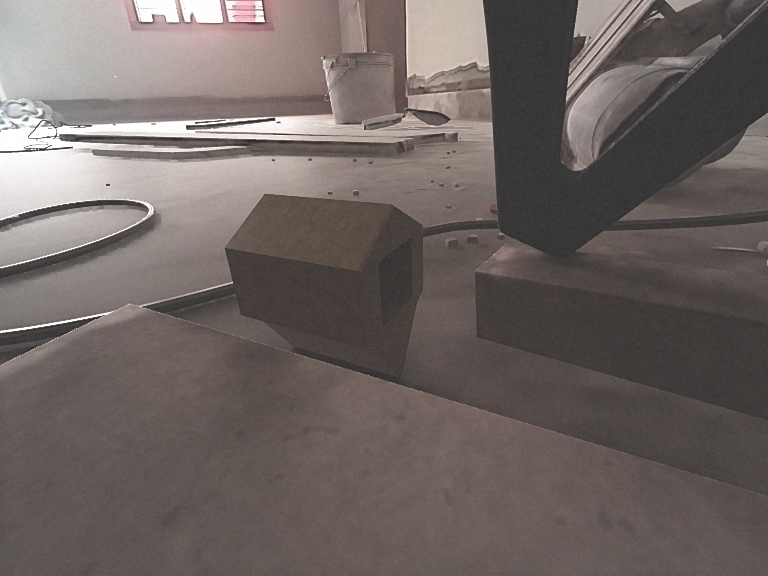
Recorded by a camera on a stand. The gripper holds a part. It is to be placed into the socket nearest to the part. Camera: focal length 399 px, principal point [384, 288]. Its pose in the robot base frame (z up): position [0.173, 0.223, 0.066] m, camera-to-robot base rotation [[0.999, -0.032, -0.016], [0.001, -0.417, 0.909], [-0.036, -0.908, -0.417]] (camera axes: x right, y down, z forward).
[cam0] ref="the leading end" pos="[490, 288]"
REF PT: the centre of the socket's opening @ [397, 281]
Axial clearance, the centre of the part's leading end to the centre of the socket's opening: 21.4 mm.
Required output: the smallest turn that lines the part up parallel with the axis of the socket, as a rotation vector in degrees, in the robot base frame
[1, 3, 11]
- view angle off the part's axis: 68 deg
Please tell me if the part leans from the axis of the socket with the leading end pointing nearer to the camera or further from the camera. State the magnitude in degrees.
11 deg further
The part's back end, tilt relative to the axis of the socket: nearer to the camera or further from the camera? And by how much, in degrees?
11 deg nearer
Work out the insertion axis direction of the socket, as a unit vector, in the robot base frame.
[-0.88, 0.47, 0.00]
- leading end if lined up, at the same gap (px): [487, 297]
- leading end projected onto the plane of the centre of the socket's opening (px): [401, 273]
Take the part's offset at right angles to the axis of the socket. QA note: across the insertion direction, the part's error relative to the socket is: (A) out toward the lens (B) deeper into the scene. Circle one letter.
B
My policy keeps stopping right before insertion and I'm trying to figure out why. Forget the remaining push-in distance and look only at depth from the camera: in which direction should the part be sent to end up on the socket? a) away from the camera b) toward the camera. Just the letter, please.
b
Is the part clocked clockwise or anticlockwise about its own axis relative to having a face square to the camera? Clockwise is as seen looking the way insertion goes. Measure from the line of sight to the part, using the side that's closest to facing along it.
anticlockwise
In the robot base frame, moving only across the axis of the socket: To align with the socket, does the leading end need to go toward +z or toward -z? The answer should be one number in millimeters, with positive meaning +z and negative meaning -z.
-1.1
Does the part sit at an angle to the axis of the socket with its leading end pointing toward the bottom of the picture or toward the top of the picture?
up
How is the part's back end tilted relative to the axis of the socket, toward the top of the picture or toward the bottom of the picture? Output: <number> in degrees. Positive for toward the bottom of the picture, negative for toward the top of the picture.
2
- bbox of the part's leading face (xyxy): [472, 242, 506, 337]
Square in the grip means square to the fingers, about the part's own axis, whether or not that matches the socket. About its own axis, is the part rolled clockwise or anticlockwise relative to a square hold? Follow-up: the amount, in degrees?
0 deg
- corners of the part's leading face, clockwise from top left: [472, 270], [506, 242], [505, 303], [474, 337]
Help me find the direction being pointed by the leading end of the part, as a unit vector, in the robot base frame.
[-0.78, 0.62, -0.05]
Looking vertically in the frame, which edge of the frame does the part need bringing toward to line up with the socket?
The bottom edge
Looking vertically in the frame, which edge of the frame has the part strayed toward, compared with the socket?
The top edge
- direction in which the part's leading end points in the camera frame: [-0.78, -0.19, 0.60]
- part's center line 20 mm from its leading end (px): [592, 309]
